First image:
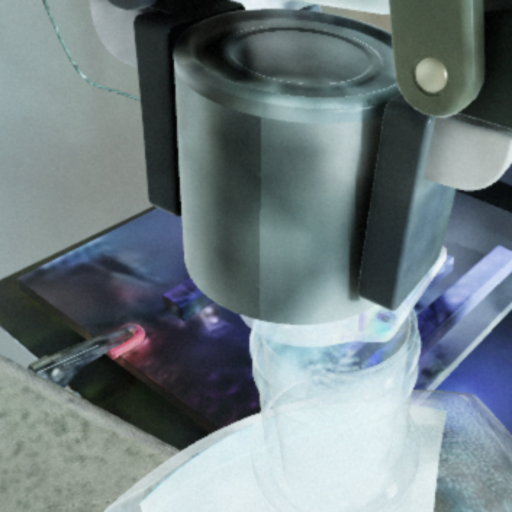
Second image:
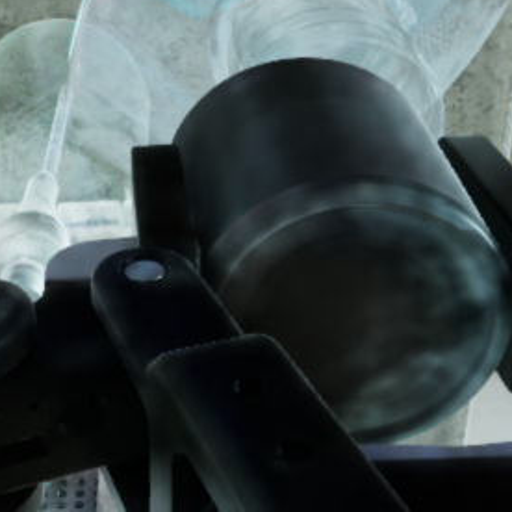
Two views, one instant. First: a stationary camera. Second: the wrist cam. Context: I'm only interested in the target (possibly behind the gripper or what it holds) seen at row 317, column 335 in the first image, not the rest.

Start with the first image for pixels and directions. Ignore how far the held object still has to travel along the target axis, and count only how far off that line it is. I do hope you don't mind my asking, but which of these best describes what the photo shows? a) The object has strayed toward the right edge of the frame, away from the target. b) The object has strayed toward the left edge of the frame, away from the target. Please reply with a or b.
b

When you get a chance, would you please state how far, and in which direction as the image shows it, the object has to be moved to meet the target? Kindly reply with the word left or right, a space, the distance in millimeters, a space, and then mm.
right 8.0 mm

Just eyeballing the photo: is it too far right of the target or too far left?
It's too far left.

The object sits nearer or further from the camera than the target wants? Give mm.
Further, 3.7 mm.

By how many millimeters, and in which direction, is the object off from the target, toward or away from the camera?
3.7 mm away from the camera

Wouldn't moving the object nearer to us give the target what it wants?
Yes

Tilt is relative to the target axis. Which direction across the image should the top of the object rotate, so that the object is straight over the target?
Left

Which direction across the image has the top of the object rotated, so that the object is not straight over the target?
Right

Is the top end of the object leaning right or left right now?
Right
